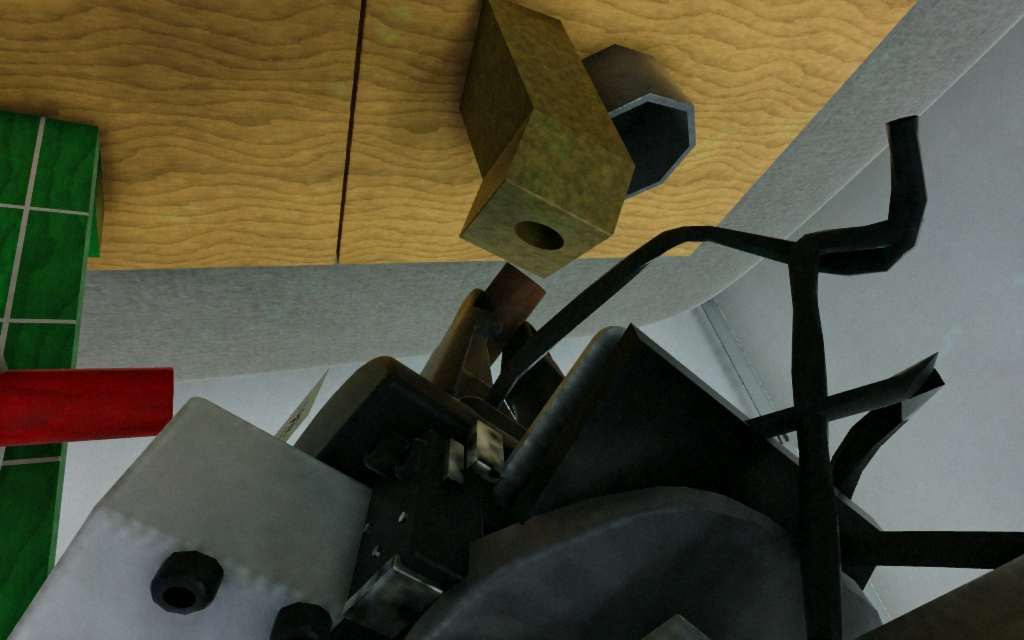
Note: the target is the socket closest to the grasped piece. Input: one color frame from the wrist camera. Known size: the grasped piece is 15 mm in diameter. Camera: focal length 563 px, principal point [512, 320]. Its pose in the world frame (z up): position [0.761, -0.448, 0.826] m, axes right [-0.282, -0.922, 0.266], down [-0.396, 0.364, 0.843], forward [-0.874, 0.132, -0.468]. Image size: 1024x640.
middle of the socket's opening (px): [538, 236]
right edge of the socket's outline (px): [563, 245]
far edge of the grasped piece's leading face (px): [528, 279]
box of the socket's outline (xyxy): [514, 221, 564, 249]
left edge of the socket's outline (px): [514, 226]
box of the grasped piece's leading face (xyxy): [506, 261, 547, 292]
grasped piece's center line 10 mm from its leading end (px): [506, 304]
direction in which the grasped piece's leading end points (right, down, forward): [0.60, -0.80, -0.04]
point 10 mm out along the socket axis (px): [528, 263]
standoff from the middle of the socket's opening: 16.6 mm
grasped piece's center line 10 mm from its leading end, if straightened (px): [515, 307]
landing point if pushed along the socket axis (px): [544, 229]
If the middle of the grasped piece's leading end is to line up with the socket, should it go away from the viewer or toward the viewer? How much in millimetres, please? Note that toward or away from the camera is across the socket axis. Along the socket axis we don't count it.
away, 5.3 mm
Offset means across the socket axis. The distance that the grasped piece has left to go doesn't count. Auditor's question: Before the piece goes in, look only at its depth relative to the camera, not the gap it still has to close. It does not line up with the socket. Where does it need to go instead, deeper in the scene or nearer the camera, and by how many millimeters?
Deeper in the scene, 5.3 mm
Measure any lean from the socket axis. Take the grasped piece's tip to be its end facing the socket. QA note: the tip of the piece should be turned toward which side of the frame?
Left
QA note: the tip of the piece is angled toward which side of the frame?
Right
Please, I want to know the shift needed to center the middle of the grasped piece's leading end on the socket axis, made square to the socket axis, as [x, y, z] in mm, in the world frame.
[-4.5, 2.4, -1.8]
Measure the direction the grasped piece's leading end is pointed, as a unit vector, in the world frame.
[0.18, -0.85, -0.49]
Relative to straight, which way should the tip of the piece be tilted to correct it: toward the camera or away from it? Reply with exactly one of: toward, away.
away
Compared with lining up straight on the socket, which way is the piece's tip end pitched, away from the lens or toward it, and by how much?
Toward the lens, 20°
